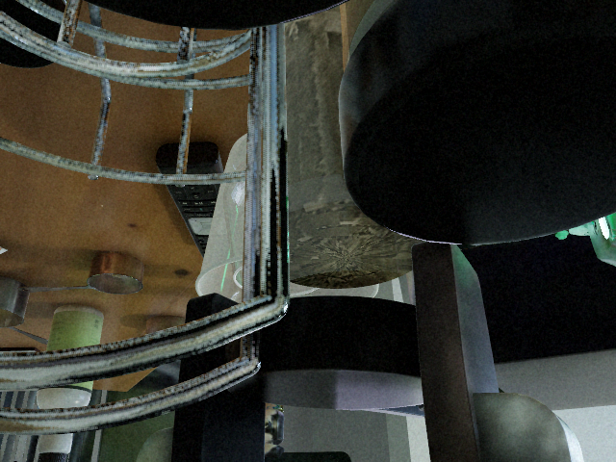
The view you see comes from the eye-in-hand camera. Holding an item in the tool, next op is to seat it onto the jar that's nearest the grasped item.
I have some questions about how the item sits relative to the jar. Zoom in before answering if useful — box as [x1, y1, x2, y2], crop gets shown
[190, 102, 550, 462]
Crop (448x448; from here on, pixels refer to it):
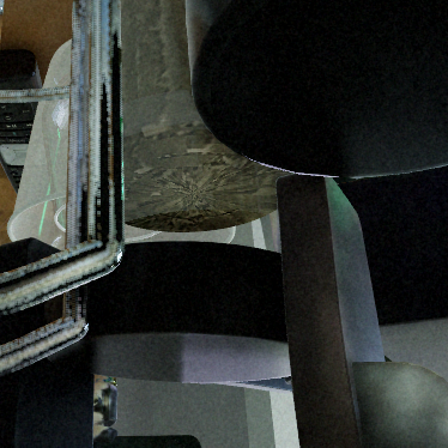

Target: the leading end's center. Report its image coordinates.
[183, 285]

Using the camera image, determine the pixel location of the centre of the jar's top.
[193, 193]

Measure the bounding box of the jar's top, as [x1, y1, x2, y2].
[90, 143, 297, 232]

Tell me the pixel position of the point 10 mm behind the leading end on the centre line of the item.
[183, 346]

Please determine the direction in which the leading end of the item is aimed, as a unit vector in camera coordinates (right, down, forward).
[0.03, -0.90, 0.44]

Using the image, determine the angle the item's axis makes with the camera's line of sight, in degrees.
74 deg

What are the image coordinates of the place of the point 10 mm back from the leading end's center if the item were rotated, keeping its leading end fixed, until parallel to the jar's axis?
[186, 346]

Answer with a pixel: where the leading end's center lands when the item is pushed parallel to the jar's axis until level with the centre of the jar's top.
[178, 190]

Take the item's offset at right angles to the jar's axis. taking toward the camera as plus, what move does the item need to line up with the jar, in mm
-1.9 mm

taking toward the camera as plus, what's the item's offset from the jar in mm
+1.9 mm

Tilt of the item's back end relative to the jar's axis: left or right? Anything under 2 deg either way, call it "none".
left

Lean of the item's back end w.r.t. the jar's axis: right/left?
left

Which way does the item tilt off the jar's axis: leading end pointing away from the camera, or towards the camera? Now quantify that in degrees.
towards, 2 deg

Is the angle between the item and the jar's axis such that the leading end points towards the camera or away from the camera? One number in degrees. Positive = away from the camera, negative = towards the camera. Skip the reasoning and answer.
-2

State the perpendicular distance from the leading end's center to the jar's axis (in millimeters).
3.2 mm
